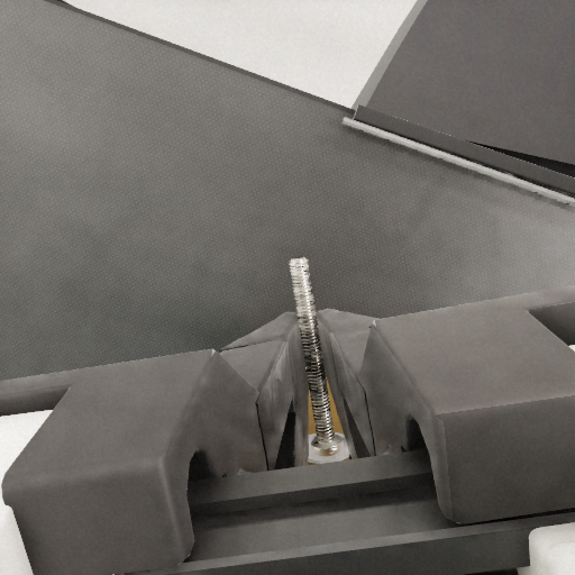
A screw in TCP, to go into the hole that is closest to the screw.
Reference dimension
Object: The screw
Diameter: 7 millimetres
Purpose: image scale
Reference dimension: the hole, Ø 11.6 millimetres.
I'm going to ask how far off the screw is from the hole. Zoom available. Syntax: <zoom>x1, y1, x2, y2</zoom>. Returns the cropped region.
<zoom>250, 330, 460, 540</zoom>
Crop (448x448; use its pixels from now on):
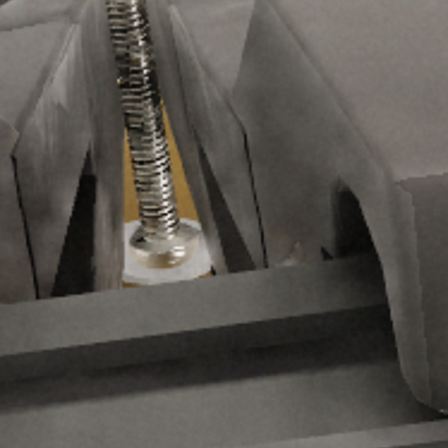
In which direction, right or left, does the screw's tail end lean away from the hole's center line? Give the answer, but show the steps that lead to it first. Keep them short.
Leading end at [166, 260]
20 mm back along its center line: [136, 71]
If it were straight, that would be at [152, 75]
The difference has a component of 15.3 px left
At about 10.24 px/mm, that's 15.3 / 10.24 = 1.5 mm
Its tail end leans asin(1.5 / 20) = 4° that way, so its leading end points right
Final answer: Left
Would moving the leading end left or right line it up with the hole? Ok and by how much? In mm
0.6 mm left
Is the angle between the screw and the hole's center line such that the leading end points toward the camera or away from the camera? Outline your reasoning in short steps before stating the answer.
If it were straight, the screw would be seen about 60° from end-on
It's seen about 65° from end-on
Its tail end leans 65 - 60 = 5° away from the camera, so its leading end points toward the camera
Final answer: Toward
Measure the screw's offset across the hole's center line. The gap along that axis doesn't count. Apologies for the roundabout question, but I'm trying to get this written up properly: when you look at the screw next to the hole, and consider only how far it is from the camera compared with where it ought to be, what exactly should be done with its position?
Move it farther from the camera
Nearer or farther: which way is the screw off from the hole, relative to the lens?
Nearer
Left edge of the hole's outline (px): [104, 252]
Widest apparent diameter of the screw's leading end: 69 px
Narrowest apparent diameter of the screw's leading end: 30 px
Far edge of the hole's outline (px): [157, 222]
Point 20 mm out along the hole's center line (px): [145, 71]
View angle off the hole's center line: 61°
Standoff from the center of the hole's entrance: 1.8 mm
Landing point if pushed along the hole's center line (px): [167, 276]
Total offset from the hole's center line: 5.6 mm
